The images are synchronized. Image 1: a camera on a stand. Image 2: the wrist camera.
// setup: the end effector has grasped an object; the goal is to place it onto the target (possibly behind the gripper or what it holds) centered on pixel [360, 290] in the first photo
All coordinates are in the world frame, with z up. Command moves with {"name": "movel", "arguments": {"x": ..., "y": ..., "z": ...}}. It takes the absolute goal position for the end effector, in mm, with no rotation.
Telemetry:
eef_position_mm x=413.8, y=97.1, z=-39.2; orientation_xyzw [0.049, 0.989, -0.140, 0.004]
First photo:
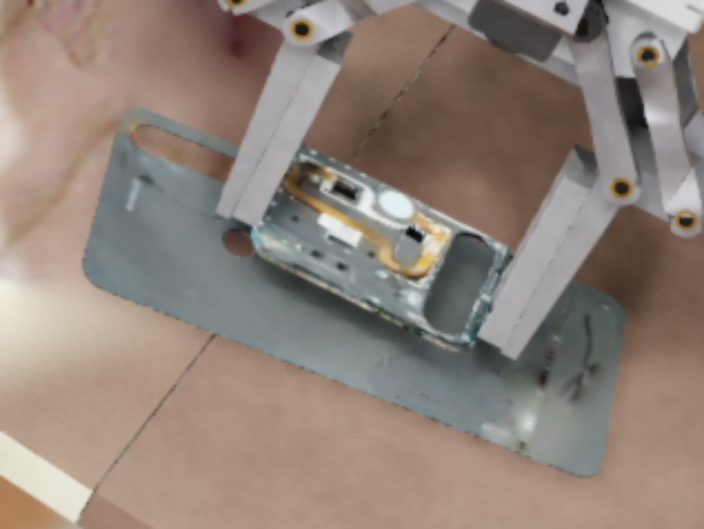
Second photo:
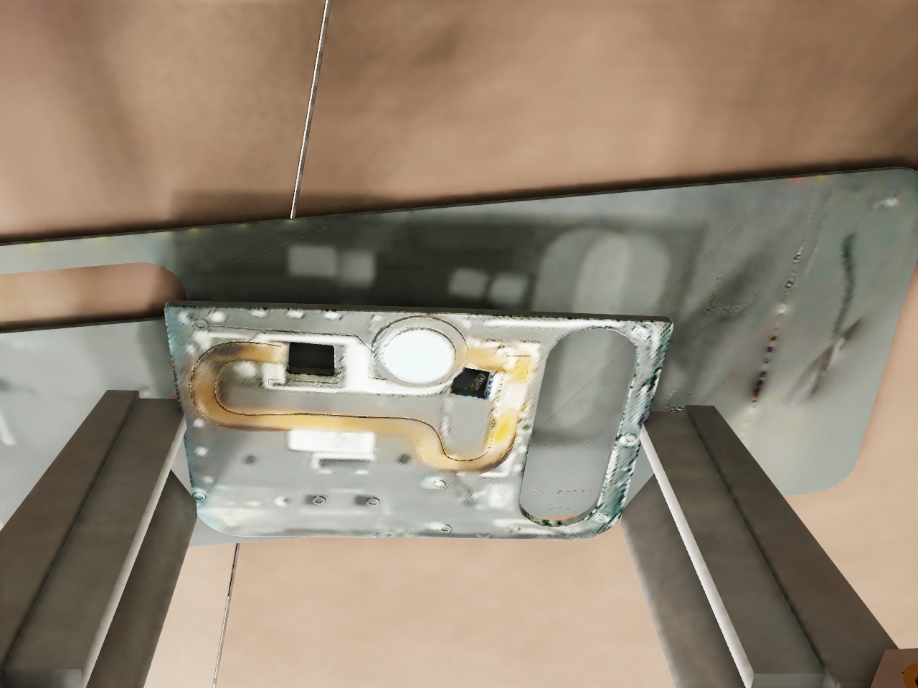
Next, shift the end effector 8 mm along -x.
{"name": "movel", "arguments": {"x": 405.8, "y": 97.1, "z": -39.2}}

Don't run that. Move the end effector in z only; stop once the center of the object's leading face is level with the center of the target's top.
{"name": "movel", "arguments": {"x": 413.8, "y": 97.1, "z": -52.1}}
